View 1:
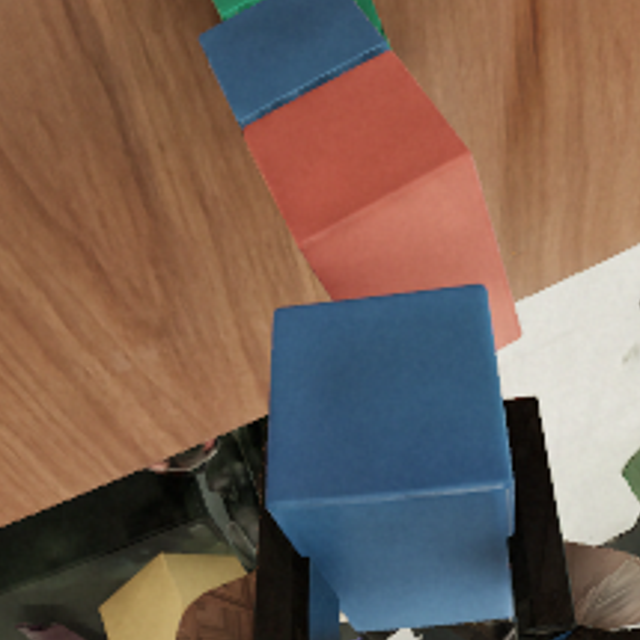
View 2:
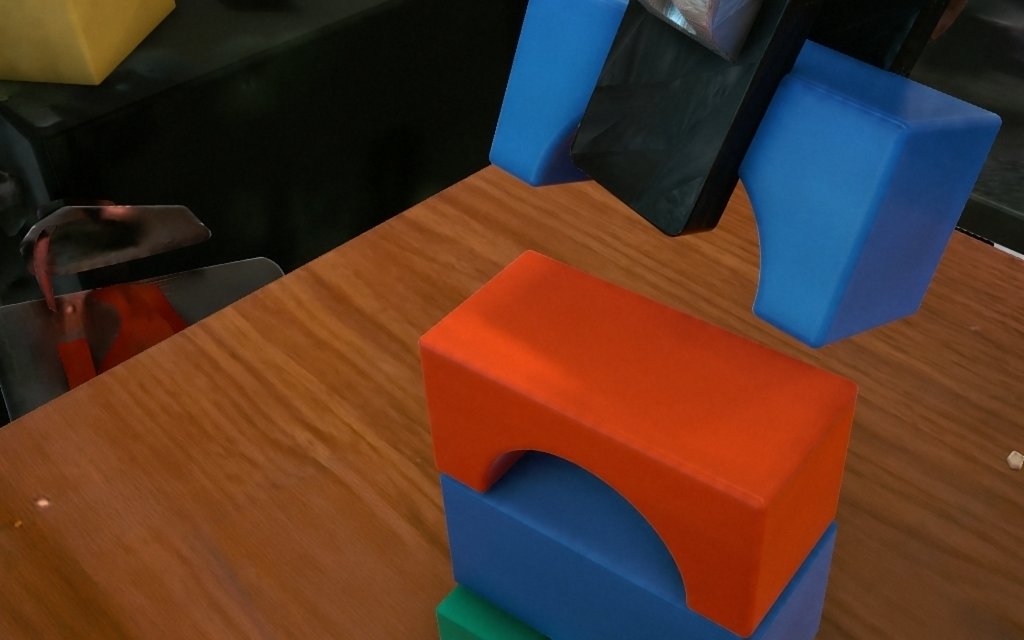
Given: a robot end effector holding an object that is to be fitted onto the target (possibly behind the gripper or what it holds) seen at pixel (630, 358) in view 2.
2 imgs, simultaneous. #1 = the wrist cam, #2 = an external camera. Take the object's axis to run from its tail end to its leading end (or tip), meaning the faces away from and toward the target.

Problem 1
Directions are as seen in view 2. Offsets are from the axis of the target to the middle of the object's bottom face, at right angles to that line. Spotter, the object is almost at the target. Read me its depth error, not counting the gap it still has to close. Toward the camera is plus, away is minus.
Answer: -9 mm

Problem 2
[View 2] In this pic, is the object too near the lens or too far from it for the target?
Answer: Too far

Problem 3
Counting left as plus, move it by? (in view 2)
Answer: 8 mm

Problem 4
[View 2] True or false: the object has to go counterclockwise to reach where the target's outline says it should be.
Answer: True.

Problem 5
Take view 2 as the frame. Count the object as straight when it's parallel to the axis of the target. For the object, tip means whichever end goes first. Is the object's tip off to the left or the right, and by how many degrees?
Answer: The left, 15°

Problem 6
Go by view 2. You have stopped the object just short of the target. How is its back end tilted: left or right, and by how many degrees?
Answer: Right, 15°

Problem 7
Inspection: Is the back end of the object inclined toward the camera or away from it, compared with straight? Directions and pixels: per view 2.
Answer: The back end is inclined 15° away from the camera.

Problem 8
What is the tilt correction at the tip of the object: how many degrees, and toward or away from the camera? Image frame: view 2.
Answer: 15° away from the camera
